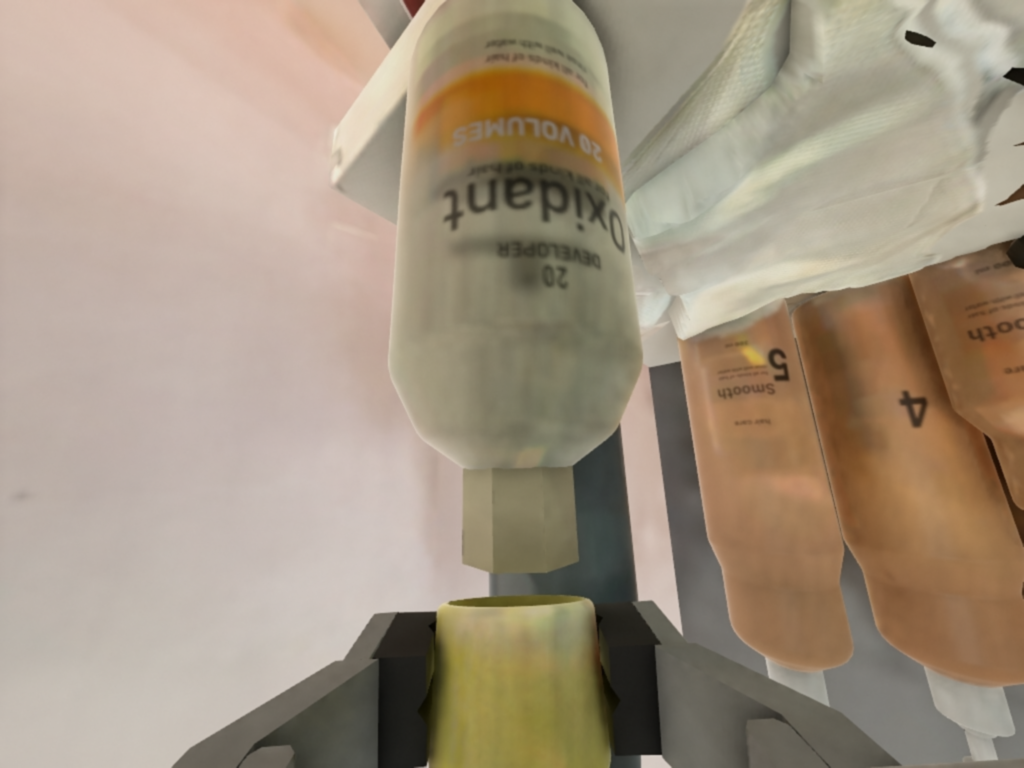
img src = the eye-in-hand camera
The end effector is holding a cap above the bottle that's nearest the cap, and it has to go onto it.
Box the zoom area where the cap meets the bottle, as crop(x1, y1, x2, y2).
crop(330, 398, 700, 768)
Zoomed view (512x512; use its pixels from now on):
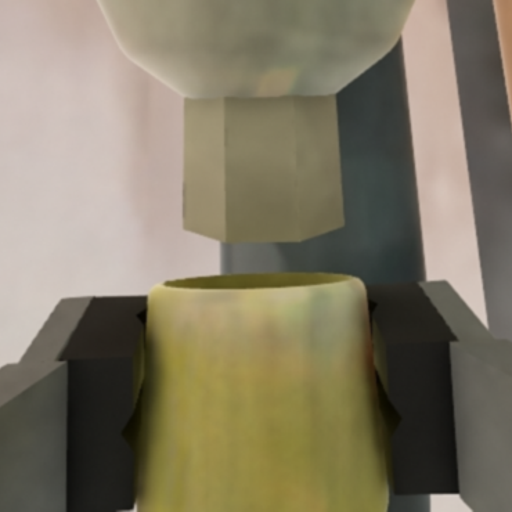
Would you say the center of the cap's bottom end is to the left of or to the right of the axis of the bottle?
left
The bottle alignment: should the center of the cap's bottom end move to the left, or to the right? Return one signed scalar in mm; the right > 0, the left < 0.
+1.5
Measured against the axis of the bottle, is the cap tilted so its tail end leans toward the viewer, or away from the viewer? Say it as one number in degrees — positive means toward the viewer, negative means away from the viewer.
+15
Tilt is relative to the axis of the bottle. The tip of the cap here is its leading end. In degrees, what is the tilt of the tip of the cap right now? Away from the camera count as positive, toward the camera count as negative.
+15°
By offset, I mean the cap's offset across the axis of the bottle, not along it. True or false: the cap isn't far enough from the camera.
True
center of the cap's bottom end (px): [256, 279]
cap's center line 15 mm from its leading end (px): [260, 402]
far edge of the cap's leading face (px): [257, 272]
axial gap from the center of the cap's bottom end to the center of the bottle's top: 7.5 mm
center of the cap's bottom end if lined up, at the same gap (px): [265, 267]
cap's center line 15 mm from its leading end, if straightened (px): [259, 390]
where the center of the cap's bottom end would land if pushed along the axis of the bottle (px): [255, 228]
